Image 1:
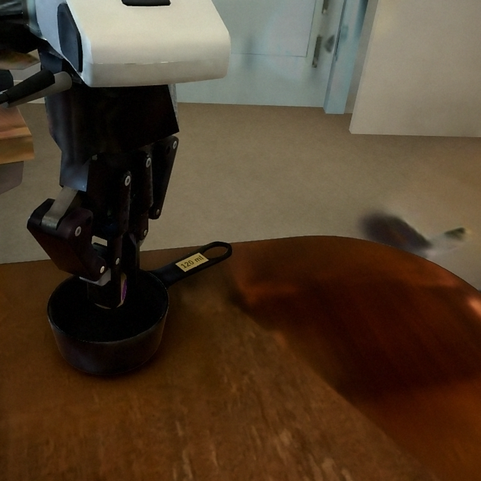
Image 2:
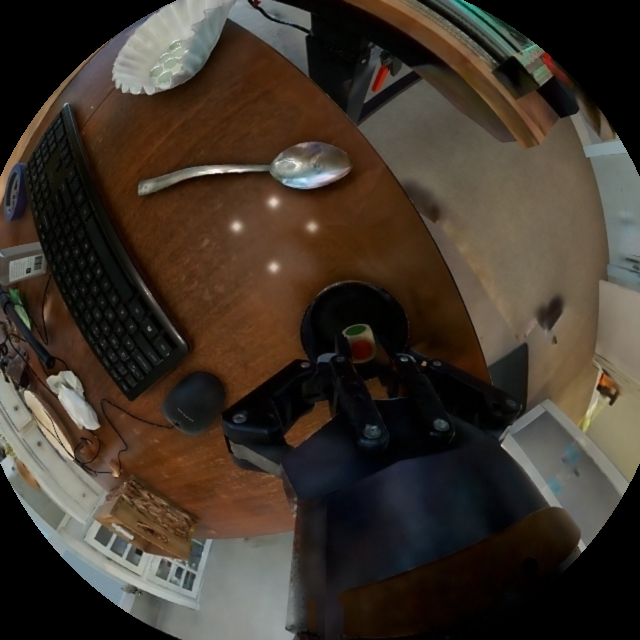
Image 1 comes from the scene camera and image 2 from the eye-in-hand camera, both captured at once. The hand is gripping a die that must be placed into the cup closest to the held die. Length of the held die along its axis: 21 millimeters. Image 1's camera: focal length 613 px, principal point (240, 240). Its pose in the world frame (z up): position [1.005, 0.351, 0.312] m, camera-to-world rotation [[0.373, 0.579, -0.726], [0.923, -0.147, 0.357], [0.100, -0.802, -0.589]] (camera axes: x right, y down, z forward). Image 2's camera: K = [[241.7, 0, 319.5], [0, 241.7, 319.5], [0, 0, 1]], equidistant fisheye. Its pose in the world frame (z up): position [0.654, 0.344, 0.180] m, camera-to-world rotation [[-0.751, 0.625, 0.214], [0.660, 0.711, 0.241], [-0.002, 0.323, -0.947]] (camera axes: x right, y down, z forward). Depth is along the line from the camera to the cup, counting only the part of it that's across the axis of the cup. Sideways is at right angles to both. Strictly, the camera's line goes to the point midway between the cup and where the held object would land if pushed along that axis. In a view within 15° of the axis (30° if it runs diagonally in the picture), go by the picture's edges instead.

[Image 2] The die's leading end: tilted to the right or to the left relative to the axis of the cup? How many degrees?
1° right
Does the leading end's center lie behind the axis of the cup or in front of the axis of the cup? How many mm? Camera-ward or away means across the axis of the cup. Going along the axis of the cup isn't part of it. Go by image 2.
0 mm
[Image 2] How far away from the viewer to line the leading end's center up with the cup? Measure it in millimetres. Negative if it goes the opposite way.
0
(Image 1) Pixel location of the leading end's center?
(109, 299)
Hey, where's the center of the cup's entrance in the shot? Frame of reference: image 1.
(108, 301)
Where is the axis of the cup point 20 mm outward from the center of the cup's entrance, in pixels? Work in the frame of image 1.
(108, 279)
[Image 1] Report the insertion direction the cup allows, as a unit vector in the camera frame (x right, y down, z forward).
[-0.10, 0.80, 0.59]
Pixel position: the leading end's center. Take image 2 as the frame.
(356, 337)
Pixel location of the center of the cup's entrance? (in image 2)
(356, 335)
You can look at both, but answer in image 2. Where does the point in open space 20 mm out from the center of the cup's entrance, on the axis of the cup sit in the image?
(360, 347)
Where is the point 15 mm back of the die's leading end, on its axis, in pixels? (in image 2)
(359, 345)
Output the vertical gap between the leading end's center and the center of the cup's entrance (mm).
2
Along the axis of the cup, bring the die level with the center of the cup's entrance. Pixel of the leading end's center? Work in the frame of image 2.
(356, 336)
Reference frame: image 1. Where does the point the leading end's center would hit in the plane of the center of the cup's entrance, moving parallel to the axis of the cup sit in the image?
(109, 301)
